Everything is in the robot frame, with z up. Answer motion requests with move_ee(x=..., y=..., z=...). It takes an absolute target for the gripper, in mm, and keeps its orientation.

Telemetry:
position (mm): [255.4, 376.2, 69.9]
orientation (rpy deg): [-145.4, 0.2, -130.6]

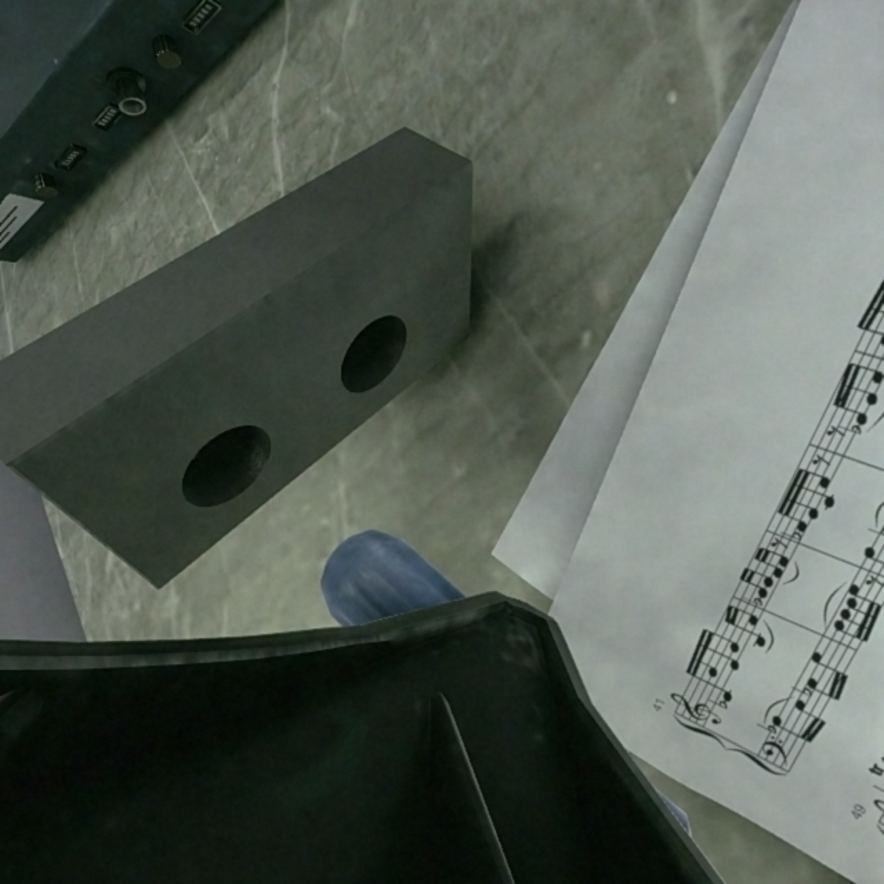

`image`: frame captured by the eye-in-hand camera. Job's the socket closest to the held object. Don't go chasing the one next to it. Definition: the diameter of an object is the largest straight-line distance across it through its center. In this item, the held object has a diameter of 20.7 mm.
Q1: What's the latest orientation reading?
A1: [-145.4, 0.2, -130.6]

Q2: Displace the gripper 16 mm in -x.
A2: move_ee(x=239.4, y=376.2, z=69.9)
